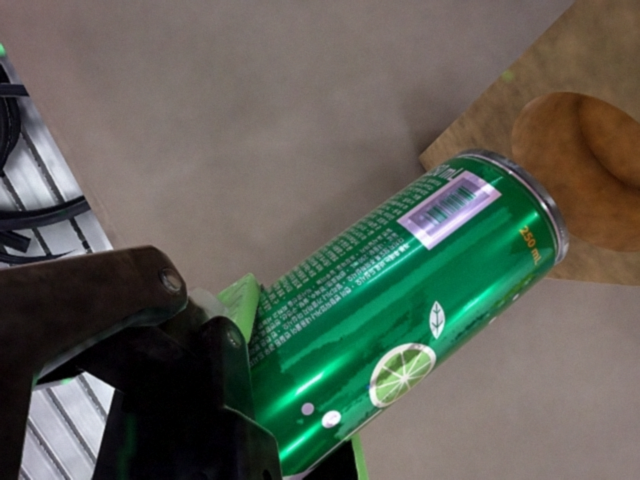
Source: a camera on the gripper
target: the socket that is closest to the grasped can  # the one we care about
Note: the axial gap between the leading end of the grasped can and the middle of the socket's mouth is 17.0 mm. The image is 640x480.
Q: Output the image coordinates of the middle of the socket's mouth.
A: [579, 176]
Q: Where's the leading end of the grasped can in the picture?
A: [500, 209]
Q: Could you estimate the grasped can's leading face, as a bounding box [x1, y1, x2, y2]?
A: [448, 147, 570, 266]
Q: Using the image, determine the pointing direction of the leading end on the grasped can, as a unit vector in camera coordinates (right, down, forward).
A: [0.80, -0.58, 0.13]
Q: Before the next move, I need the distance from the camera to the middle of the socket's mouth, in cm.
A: 14.0 cm
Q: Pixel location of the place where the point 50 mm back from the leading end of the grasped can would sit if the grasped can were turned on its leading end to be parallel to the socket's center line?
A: [382, 283]
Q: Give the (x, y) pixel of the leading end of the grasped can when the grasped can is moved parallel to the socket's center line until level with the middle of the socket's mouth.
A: [540, 184]
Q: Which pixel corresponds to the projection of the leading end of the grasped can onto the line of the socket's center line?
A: [533, 205]
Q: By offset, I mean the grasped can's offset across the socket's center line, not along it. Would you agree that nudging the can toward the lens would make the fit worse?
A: No
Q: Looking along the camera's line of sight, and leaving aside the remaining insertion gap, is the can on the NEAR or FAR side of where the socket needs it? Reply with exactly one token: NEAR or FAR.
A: FAR
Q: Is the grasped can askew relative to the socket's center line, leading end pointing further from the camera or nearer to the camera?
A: Further
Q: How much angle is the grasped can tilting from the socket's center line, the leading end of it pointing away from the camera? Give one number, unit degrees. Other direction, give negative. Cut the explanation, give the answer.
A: 5
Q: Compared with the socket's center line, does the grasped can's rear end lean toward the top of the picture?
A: No
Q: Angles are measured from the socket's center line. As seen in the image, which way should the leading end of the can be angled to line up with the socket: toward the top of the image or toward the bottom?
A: bottom
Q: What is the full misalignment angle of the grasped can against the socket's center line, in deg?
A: 7°
